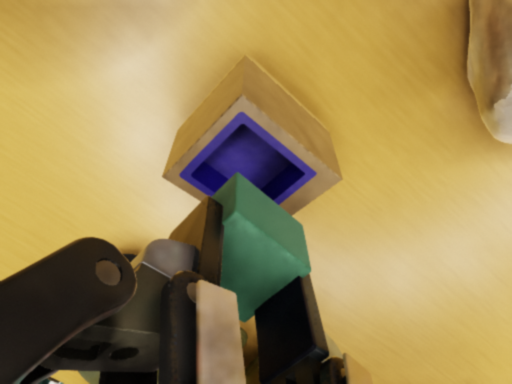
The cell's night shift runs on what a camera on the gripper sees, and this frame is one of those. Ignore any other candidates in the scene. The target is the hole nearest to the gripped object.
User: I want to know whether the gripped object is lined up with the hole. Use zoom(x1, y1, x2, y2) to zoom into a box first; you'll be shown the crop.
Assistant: zoom(120, 40, 390, 310)
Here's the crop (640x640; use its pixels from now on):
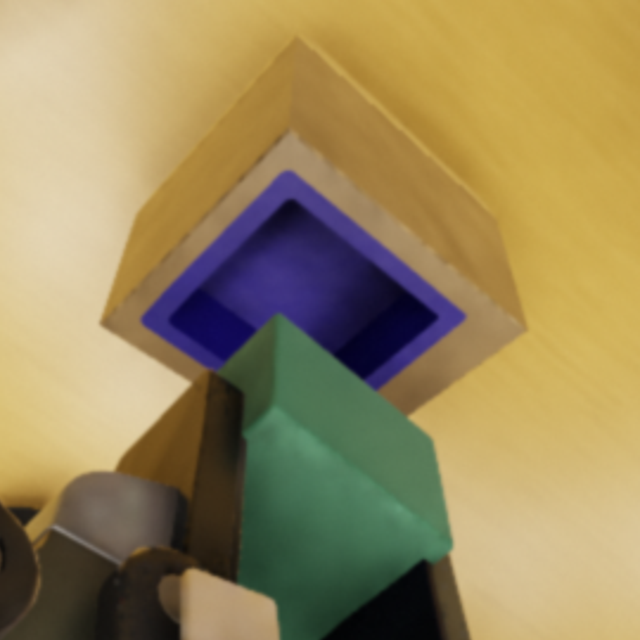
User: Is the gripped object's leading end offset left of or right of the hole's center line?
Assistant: Left
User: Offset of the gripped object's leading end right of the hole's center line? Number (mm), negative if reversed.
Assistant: -1.5
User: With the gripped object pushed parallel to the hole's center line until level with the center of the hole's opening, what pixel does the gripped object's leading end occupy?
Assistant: (294, 333)
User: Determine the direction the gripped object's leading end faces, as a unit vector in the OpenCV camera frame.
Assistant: [-0.05, -0.50, 0.86]
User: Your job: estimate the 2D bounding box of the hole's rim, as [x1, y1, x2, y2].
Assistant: [162, 195, 444, 420]
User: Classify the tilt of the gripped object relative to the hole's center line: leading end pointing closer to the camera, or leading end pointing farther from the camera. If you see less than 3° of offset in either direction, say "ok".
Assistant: Farther
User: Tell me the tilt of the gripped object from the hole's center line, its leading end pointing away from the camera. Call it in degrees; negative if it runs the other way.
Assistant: 11
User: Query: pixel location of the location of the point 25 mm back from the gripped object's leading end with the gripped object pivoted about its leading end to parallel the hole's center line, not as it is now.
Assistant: (282, 573)
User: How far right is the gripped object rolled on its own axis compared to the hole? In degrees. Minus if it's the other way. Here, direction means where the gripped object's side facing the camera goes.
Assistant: 2
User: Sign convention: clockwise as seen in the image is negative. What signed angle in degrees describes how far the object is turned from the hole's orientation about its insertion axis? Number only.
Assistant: -2
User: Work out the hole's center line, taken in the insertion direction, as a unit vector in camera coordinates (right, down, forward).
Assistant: [0.01, -0.65, 0.76]
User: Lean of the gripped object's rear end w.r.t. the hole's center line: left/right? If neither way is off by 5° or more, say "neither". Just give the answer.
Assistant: neither
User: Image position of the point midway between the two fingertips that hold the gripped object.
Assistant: (291, 489)
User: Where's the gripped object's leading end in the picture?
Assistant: (289, 442)
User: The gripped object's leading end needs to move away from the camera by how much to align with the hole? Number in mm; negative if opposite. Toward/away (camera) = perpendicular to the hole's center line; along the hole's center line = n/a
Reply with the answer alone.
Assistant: -3.2
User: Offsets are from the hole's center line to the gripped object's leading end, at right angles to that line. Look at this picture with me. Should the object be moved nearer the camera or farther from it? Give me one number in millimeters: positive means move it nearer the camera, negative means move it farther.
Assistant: +3.2 mm
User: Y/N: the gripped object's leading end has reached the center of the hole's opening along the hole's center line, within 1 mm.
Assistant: No
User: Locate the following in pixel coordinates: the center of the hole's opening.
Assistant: (303, 320)
